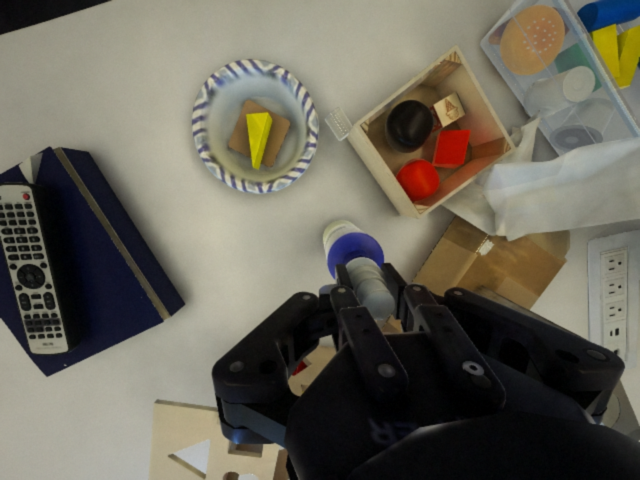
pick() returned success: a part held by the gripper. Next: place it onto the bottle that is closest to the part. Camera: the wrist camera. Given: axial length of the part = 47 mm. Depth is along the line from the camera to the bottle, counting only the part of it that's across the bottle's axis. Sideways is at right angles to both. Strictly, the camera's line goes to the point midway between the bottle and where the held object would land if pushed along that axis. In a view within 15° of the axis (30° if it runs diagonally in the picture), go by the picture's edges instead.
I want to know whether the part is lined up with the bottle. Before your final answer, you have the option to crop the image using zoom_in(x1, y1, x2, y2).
zoom_in(300, 230, 400, 330)
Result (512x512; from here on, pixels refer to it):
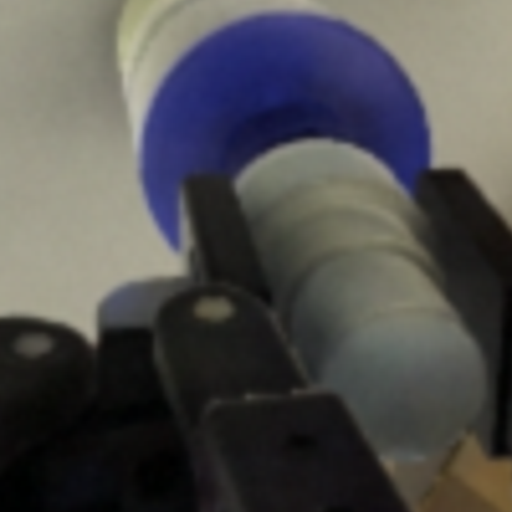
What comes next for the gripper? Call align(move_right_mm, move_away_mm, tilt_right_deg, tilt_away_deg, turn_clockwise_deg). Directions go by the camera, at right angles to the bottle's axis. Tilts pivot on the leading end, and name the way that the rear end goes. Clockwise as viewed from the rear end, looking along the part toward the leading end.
align(2.3, 1.5, 0, 0, 0)
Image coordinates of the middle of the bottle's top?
(304, 188)
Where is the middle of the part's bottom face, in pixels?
(312, 234)
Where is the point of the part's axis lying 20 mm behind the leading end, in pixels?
(343, 285)
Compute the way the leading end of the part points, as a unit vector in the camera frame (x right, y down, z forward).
[-0.02, -0.18, 0.98]
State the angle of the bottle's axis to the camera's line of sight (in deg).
20
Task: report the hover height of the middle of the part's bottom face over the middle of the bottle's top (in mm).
21.9
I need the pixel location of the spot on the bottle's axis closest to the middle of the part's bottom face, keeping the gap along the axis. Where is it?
(332, 234)
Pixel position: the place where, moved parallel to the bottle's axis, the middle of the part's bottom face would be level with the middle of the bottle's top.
(287, 188)
